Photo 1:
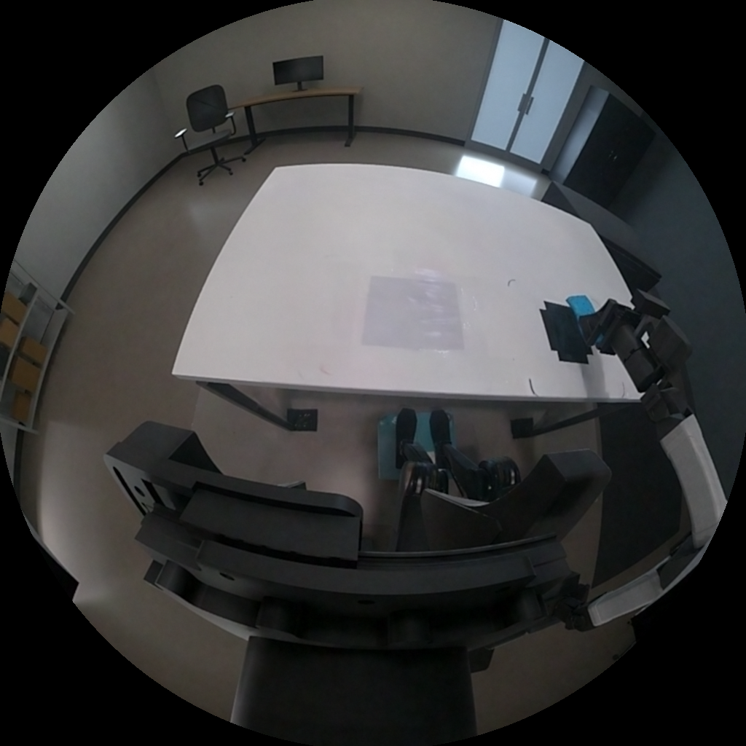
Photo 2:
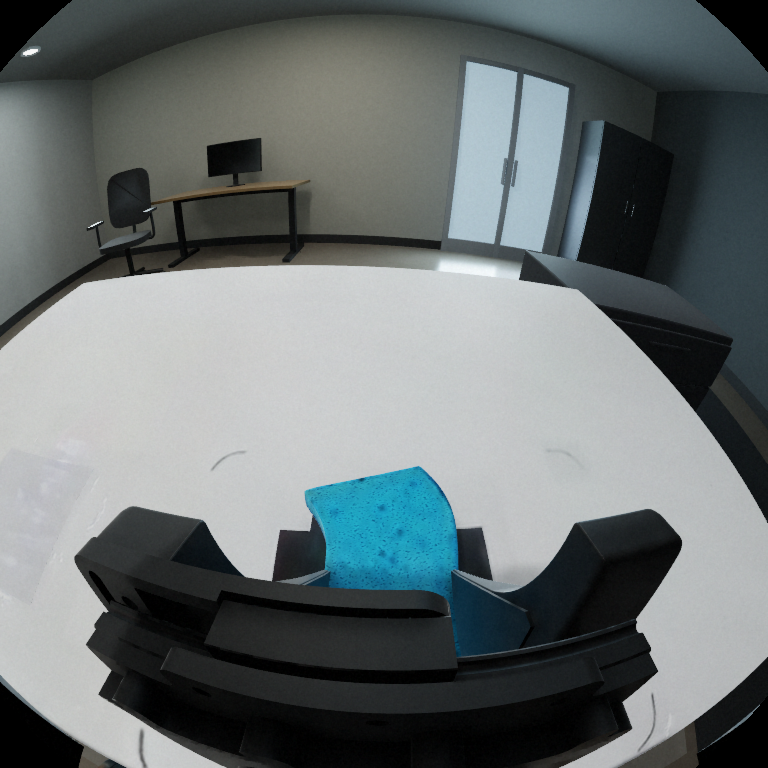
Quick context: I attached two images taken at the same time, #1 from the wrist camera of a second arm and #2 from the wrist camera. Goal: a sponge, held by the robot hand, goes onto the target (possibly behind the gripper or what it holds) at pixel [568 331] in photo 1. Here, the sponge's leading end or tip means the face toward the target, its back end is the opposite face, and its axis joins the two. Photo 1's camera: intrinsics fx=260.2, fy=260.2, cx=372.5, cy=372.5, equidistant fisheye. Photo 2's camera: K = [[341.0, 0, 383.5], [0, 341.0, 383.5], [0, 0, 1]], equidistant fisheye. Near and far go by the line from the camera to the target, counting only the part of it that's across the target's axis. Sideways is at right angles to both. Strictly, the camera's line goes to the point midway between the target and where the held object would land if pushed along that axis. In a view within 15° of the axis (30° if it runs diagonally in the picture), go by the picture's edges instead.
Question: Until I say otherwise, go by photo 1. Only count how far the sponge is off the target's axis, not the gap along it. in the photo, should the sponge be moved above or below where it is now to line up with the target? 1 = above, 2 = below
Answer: 1
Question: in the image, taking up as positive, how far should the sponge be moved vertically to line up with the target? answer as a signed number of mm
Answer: +6.1 mm
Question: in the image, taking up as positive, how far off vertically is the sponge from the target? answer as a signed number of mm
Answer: -6.1 mm
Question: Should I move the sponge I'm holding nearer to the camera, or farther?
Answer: I should move it farther.
